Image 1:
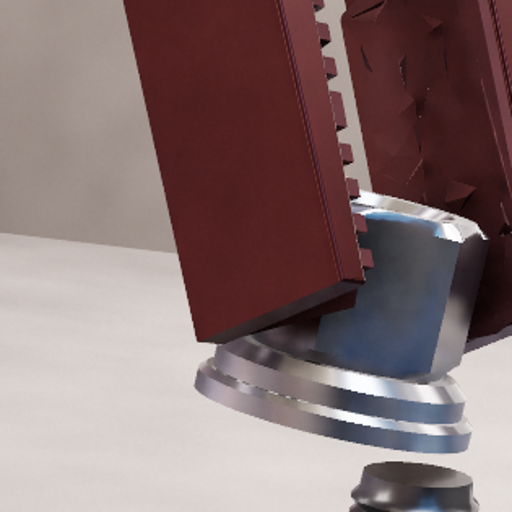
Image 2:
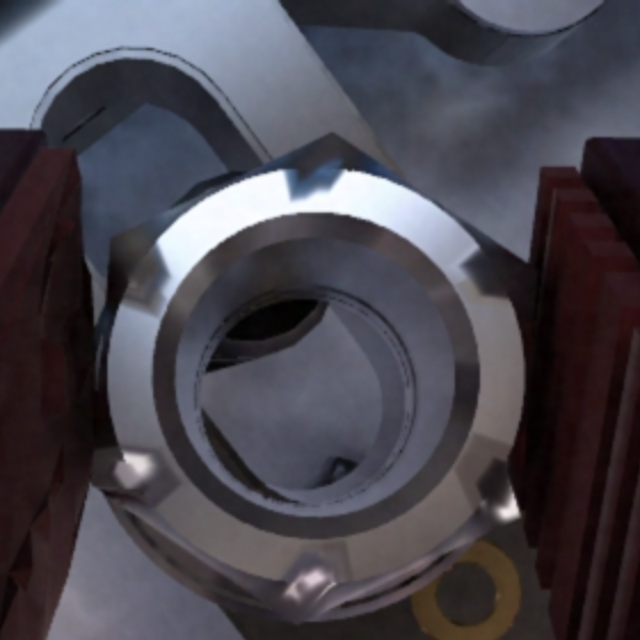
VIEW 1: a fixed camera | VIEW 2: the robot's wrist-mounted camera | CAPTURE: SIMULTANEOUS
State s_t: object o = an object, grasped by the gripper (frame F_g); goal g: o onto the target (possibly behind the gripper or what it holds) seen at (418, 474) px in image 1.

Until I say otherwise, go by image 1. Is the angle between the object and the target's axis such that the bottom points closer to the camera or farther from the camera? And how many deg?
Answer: 3° closer
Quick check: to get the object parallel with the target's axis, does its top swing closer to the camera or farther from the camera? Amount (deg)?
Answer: 3° closer
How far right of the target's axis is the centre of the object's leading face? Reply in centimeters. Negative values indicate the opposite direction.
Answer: -1.05
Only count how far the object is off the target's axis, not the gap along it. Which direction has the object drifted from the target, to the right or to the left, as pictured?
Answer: It has drifted to the left.
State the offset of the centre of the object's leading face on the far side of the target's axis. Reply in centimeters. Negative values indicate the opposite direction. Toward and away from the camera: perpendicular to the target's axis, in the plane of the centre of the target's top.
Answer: 0.45
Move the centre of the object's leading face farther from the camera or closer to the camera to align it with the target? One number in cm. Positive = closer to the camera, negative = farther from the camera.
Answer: 0.45
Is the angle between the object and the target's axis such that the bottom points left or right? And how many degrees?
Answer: 7° left
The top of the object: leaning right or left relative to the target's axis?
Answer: right
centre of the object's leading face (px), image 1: (331, 415)
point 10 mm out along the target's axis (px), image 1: (428, 387)
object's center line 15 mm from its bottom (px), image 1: (361, 287)
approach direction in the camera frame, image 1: [-0.12, 0.98, 0.17]
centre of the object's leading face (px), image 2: (302, 401)
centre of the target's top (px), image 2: (249, 260)
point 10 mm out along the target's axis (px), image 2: (263, 244)
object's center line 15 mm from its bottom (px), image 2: (309, 387)
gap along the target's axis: 0.47 cm
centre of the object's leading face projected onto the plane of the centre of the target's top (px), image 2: (294, 401)
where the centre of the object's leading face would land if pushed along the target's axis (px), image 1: (327, 456)
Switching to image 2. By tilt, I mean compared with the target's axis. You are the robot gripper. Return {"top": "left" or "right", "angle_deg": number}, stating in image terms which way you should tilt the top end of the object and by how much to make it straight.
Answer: {"top": "right", "angle_deg": 7}
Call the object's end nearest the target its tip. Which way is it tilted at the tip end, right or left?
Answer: right
